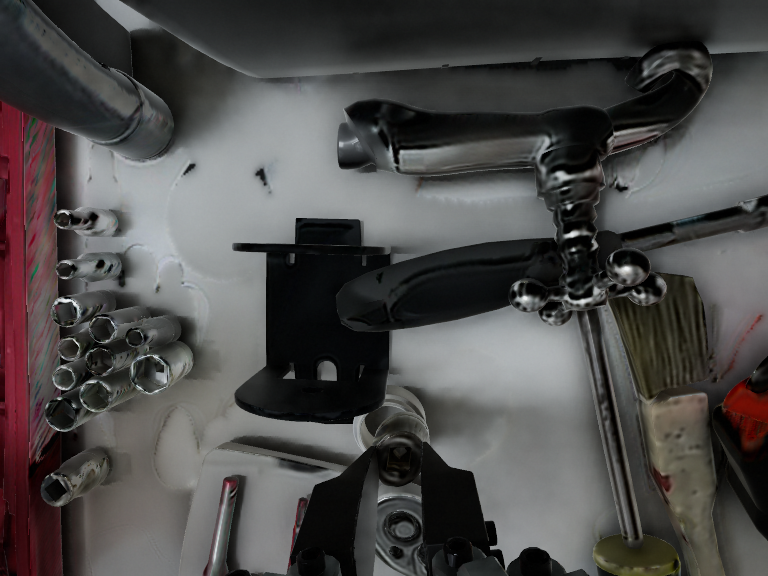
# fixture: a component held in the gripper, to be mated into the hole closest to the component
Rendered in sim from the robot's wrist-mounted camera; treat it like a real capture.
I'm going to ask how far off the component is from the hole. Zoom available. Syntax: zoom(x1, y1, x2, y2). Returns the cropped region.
zoom(310, 360, 460, 510)
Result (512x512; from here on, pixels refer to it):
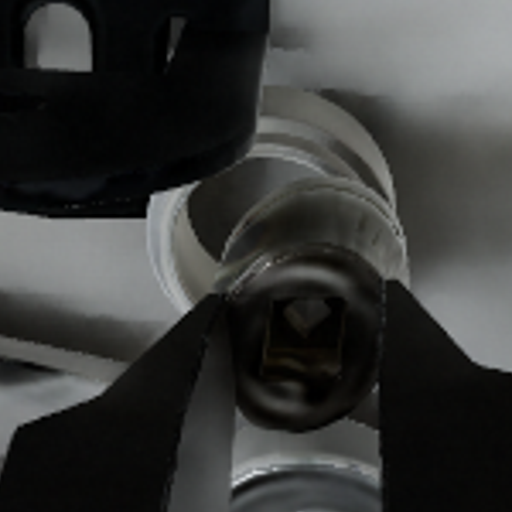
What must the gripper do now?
Move the component 4.5 mm to the left and 2.2 mm away from the viewer. Then push it straight in.
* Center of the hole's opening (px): [271, 249]
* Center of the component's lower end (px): [313, 270]
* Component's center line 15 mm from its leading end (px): [309, 324]
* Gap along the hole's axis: 10.6 mm
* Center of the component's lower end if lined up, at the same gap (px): [267, 287]
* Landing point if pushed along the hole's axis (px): [315, 233]
